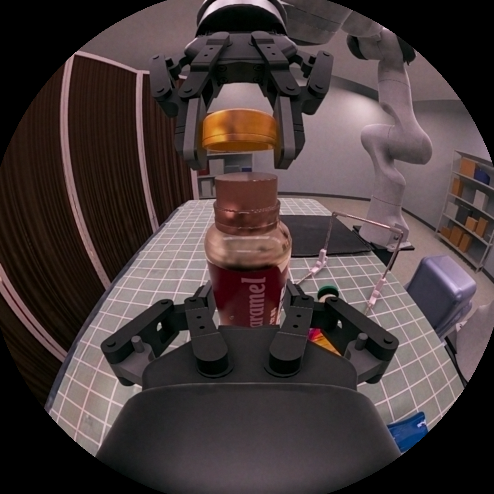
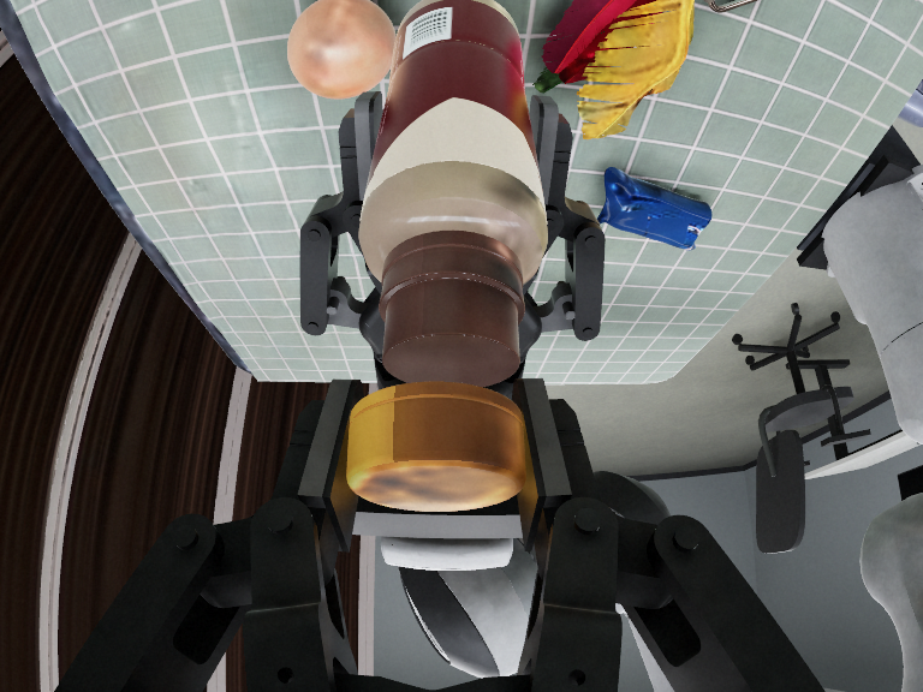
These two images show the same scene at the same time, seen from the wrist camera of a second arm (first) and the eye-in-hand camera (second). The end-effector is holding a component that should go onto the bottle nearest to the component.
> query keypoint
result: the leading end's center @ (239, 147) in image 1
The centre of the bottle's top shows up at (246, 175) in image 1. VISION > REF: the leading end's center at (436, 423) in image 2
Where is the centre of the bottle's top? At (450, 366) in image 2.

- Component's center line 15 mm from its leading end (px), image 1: (239, 122)
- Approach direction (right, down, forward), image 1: [0.01, 0.86, 0.51]
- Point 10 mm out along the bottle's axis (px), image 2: (450, 404)
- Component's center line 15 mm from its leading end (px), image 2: (436, 485)
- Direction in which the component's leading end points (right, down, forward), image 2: [-0.02, -0.83, 0.56]
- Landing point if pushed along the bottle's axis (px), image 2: (437, 361)
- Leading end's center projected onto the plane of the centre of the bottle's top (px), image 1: (240, 174)
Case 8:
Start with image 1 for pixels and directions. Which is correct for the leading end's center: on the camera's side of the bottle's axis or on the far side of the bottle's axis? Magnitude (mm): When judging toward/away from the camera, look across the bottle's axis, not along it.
Far side, 3.0 mm
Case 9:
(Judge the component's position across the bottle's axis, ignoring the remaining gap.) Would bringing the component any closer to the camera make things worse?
No
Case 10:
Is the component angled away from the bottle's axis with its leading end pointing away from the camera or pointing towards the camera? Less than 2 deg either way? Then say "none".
Towards
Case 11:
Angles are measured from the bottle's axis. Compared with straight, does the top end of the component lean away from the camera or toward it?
away
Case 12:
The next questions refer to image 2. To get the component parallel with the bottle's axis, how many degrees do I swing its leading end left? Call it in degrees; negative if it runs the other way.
-1
